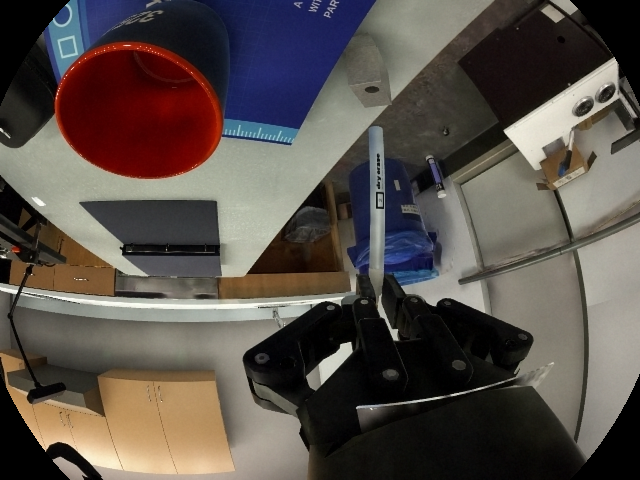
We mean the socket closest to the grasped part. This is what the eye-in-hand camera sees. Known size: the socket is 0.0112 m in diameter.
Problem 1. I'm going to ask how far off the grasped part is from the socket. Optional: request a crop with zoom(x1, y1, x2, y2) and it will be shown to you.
zoom(310, 60, 430, 180)
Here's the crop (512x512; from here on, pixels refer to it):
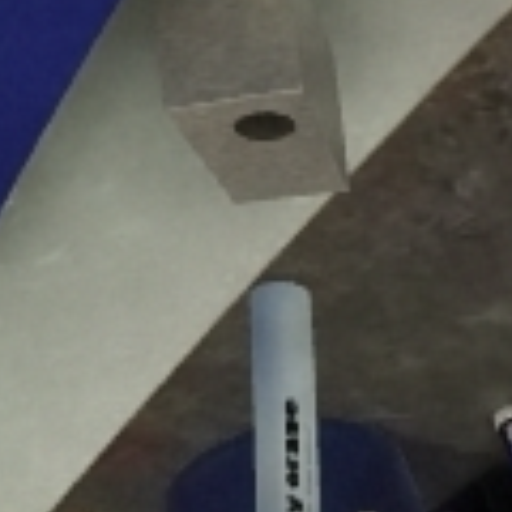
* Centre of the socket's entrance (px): x=264, y=126
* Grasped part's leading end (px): x=279, y=292
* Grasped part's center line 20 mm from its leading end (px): x=284, y=401
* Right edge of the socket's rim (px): x=296, y=125
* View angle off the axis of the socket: 61.4°
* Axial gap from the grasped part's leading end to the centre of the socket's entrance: 34 mm
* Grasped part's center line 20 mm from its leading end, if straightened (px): x=285, y=403
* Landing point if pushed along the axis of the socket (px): x=266, y=122
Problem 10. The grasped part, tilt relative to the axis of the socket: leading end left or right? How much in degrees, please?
Right, 0.5°
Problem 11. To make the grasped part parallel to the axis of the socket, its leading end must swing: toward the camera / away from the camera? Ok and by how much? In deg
Toward, 4.6°
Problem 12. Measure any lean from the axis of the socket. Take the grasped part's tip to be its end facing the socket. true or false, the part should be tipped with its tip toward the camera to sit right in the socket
true
